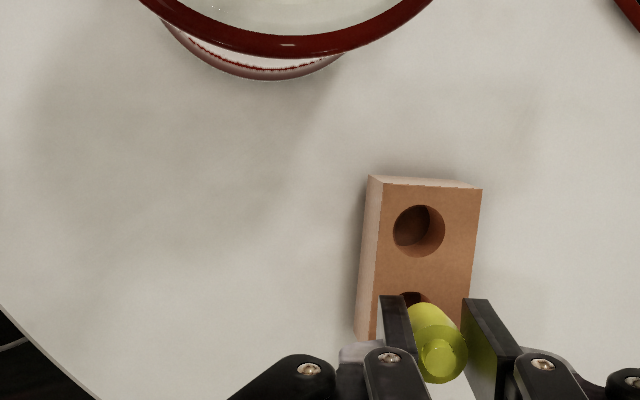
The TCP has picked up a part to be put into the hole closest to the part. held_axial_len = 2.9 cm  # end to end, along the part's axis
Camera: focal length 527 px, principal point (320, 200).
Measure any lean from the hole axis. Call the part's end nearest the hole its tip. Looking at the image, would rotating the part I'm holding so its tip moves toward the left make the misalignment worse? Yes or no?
No

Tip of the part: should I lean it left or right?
Left.

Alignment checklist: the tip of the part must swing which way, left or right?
left

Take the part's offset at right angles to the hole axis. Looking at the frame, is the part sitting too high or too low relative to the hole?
Too high

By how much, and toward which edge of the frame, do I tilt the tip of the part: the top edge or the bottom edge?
2.6° toward the top edge

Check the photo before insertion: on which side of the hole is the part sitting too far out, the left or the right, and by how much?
The left, 2 mm
